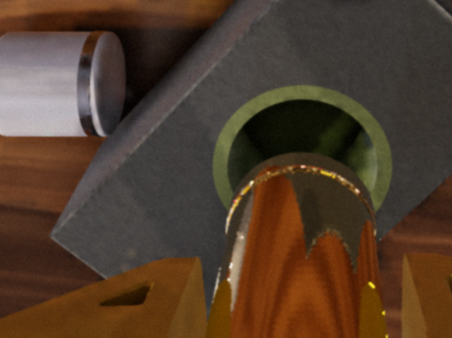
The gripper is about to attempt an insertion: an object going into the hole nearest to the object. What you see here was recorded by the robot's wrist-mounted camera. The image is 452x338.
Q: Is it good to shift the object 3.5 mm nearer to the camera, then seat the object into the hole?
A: No. That move goes the wrong way. Move the object 3.5 mm further from the camera. Then guide it straight in.
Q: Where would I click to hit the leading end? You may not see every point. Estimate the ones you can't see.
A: (301, 218)
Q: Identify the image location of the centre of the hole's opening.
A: (302, 168)
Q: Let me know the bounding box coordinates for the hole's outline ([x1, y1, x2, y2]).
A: [227, 99, 377, 234]
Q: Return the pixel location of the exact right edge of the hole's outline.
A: (377, 168)
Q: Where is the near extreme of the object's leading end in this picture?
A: (301, 152)
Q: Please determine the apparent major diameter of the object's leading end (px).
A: 146 px
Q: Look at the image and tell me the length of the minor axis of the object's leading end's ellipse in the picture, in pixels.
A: 128 px
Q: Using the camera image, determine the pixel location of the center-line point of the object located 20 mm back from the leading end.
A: (298, 310)
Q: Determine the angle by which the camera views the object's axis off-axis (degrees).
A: 32°
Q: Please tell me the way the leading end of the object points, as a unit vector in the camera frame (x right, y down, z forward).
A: [0.01, -0.25, 0.97]
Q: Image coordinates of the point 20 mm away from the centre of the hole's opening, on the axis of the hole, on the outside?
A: (302, 235)
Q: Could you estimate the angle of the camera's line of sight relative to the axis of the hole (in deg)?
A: 29°
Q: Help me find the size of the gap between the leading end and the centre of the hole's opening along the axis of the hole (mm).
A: 21.1 mm
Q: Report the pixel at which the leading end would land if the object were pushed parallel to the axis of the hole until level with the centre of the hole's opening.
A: (301, 150)
